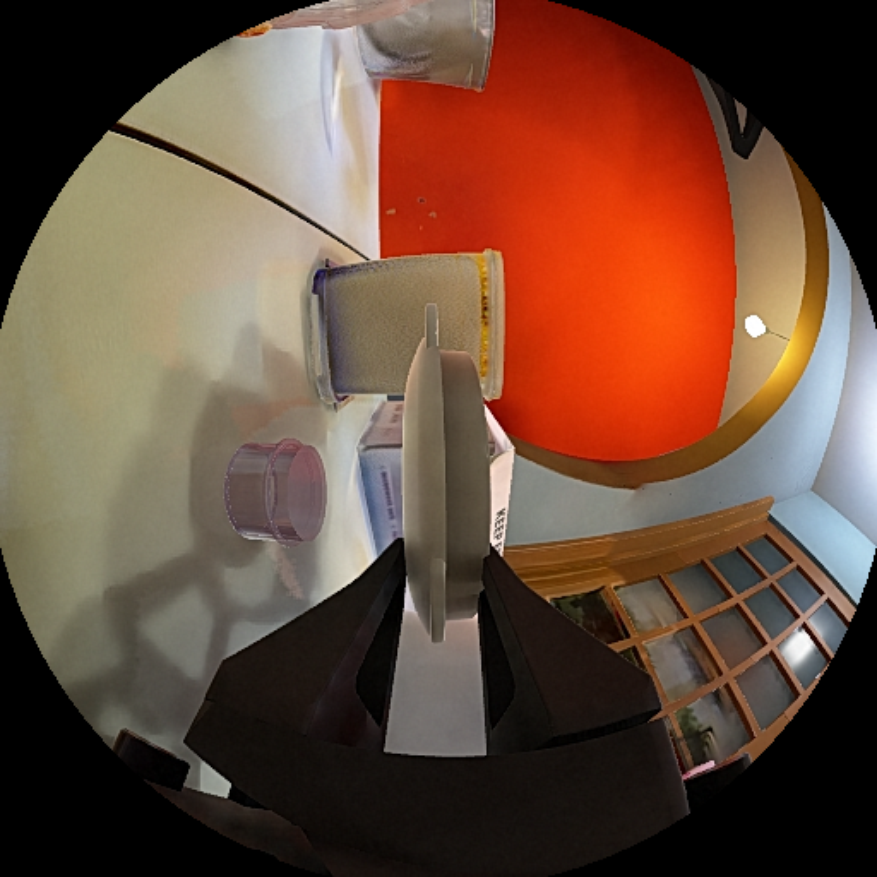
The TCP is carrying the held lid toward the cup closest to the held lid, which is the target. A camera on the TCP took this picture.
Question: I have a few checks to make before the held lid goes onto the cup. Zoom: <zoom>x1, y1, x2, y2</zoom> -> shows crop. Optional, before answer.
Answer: <zoom>210, 290, 550, 630</zoom>
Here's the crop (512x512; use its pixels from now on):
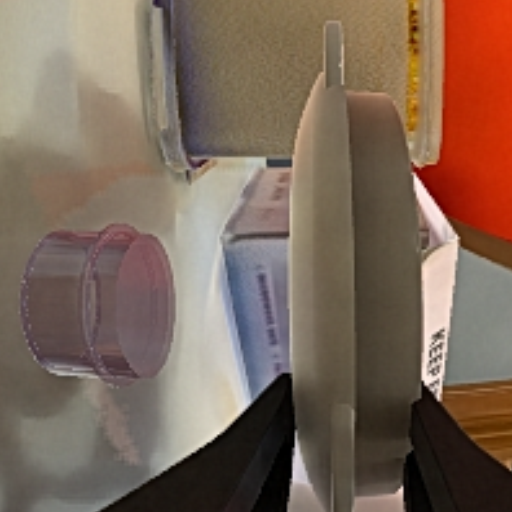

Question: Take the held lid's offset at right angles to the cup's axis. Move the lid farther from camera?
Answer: No

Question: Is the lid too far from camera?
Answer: Yes

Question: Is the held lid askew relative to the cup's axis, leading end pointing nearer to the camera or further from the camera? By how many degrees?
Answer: nearer, 3.3°
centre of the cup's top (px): [149, 306]
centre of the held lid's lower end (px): [300, 295]
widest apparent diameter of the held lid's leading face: 351 px
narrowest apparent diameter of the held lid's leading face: 20 px
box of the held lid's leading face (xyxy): [286, 120, 306, 470]
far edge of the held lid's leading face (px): [306, 296]
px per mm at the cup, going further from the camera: 1.5
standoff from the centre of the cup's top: 39 mm
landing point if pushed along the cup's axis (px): [183, 295]
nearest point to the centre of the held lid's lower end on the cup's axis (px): [289, 307]
